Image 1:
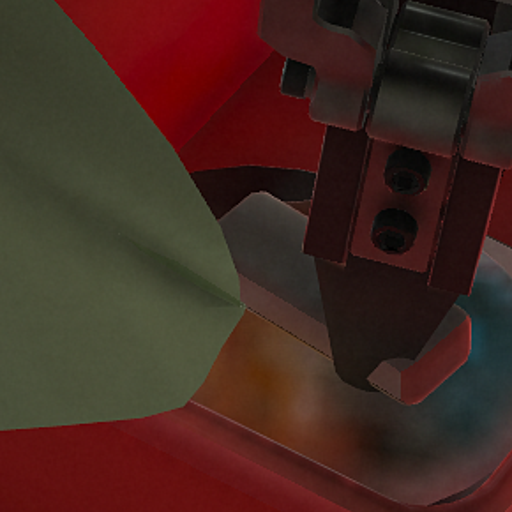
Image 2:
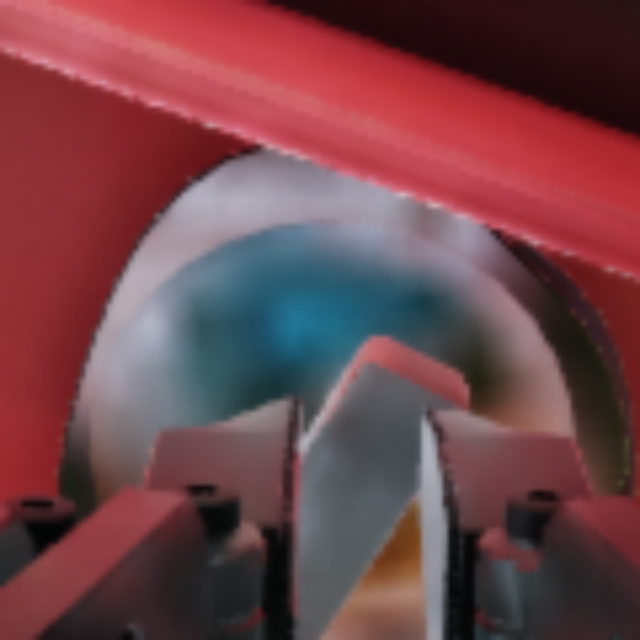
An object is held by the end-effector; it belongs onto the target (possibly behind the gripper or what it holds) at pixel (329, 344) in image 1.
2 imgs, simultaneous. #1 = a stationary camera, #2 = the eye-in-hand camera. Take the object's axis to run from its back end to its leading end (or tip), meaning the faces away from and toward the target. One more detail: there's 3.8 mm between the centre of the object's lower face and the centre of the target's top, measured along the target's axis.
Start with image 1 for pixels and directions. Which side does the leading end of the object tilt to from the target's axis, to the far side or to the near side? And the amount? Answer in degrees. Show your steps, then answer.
If it were straight, the object would be seen about 43° from end-on
It's seen about 44° from end-on
Its back end leans 44 - 43 = 1° to the far side, so its leading end points to the near side
=> 1° to the near side
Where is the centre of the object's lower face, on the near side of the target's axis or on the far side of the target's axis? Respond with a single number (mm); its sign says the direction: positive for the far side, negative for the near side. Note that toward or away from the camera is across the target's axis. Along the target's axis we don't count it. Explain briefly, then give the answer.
Image 1: leading end at (333, 322), target at (329, 344)
Image 2: leading end at (341, 477), target at (345, 466)
Let g be the gap along the axis, d the offset away from image 1's camera, and s the offset to the right in image 1
s ≈ 0.4 mm
In image 1 it looks 2.8 mm out along the axis: 0.68 g + 0.74 d = 2.8
In image 2 it looks -0.3 mm across the axis (right is positive): -0.98 d - 0.18 s = -0.3
Solving: g = 3.9 mm, d = 0.2 mm
=> +0.2
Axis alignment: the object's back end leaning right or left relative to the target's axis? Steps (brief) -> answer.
Leading end at (333, 322)
10 mm back along its center line: (333, 266)
If it were straight, that would be at (337, 267)
The difference has a component of 4.4 px left
At about 8.1 px/mm, that's 4.4 / 8.1 = 0.5 mm
Its back end leans asin(0.5 / 10) = 3° that way, so its leading end points right
=> left
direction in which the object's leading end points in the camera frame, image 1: [-0.01, 0.71, 0.70]
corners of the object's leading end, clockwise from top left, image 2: (372, 323), (471, 374), (311, 620), (217, 574)
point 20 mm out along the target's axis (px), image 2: (342, 544)
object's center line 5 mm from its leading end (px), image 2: (340, 498)
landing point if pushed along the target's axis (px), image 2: (342, 463)
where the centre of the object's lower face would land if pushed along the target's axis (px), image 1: (332, 342)
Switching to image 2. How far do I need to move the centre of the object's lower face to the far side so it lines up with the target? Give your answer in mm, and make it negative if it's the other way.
+0.3
